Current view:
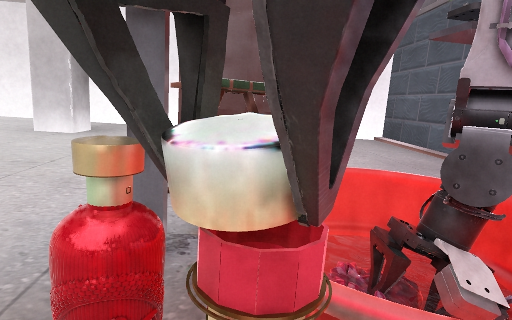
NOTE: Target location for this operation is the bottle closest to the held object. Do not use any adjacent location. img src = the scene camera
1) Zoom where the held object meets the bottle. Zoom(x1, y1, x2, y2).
zoom(60, 40, 320, 300)
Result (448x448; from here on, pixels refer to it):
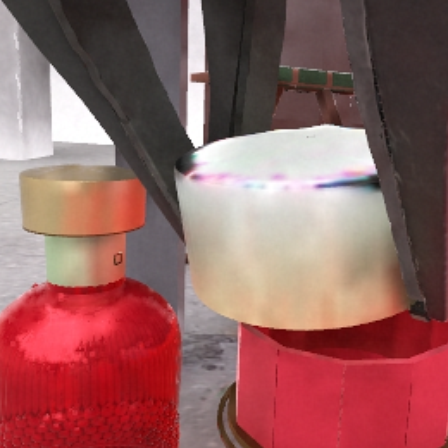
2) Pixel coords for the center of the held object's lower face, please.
[318, 267]
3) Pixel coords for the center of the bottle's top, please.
[350, 311]
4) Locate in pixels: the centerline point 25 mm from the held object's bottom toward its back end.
[312, 135]
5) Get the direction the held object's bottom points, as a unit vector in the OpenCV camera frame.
[0.03, 0.95, 0.32]
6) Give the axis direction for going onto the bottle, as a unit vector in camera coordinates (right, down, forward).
[-0.06, 0.98, 0.18]
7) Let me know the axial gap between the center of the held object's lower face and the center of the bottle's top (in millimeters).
6.4 mm
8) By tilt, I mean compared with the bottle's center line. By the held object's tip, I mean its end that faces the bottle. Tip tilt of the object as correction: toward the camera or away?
As correction, the tip should be tilted 8° toward the camera.
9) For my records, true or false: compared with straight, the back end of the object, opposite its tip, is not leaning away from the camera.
True
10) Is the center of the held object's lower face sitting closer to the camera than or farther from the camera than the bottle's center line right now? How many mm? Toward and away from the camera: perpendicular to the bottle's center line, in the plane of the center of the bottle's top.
farther, 4.5 mm
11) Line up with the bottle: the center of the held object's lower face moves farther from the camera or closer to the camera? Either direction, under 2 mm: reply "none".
closer
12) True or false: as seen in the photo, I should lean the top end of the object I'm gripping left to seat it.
False
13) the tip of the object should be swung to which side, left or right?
left
